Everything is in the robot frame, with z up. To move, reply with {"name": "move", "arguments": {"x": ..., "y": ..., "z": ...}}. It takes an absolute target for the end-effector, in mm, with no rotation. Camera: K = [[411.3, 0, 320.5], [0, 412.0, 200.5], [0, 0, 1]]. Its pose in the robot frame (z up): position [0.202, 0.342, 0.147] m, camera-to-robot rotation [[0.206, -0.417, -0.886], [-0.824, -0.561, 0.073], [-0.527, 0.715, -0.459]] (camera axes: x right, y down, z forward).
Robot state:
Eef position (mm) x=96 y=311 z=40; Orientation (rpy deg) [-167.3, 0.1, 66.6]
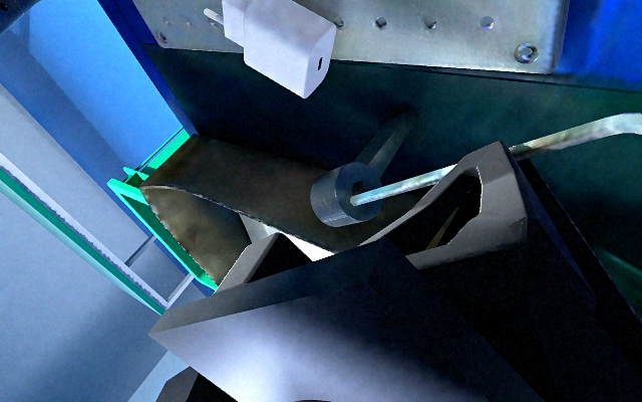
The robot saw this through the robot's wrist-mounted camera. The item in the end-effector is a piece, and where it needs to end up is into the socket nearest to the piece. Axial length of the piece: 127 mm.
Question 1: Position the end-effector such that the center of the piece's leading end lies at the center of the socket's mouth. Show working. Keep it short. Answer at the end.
Now at x=96 y=311 z=40
Move by x=-1 y=0 z=-7
x: 96 - 1 = 95
y: 311 + 0 = 311
z: 40 - 7 = 33
Answer: {"name": "move", "arguments": {"x": 95, "y": 311, "z": 33}}
